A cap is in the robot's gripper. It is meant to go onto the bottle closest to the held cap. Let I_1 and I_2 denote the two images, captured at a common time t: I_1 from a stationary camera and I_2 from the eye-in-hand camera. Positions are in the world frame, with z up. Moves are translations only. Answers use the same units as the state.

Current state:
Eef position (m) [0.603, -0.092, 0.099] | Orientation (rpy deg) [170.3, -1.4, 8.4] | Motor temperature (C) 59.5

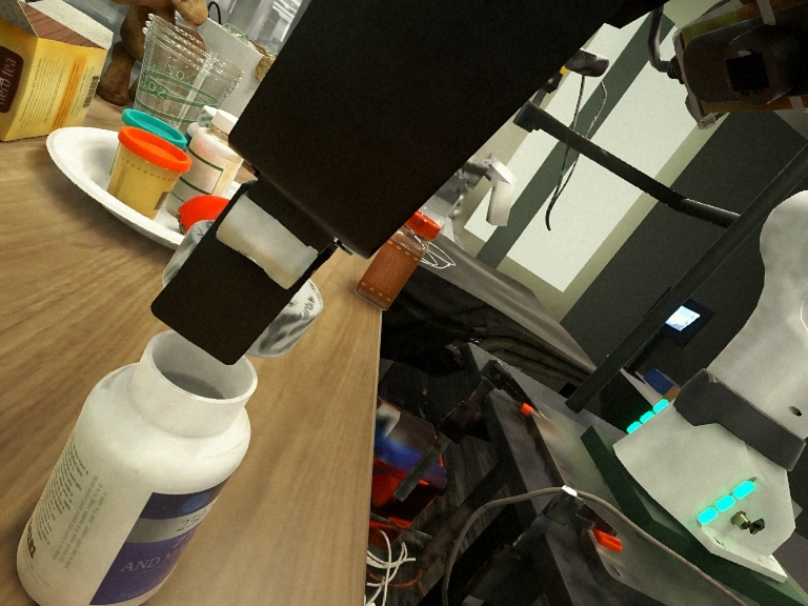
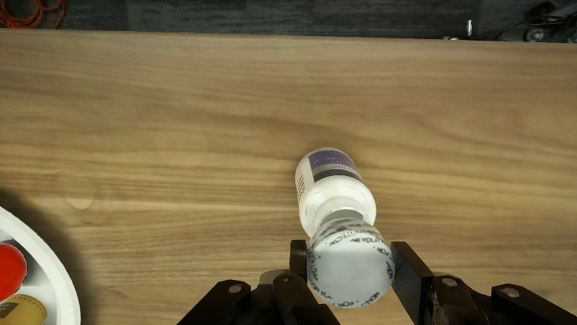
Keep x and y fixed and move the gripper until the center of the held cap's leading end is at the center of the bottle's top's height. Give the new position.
[0.603, -0.092, 0.082]
